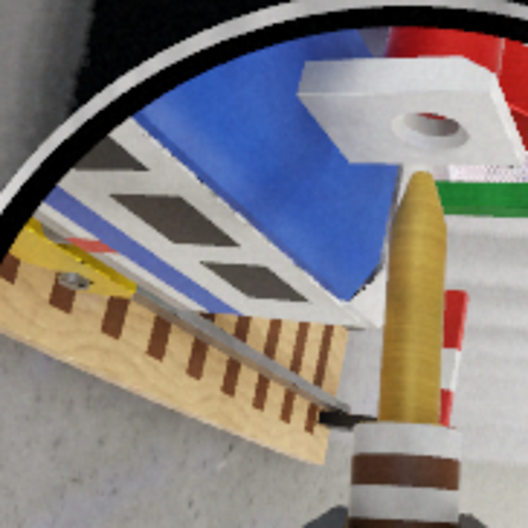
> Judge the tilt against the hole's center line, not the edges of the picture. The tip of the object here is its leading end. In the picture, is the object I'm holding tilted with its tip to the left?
Yes
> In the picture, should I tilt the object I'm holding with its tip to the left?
No
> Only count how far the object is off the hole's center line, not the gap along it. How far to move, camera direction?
2.1 mm away from the camera.
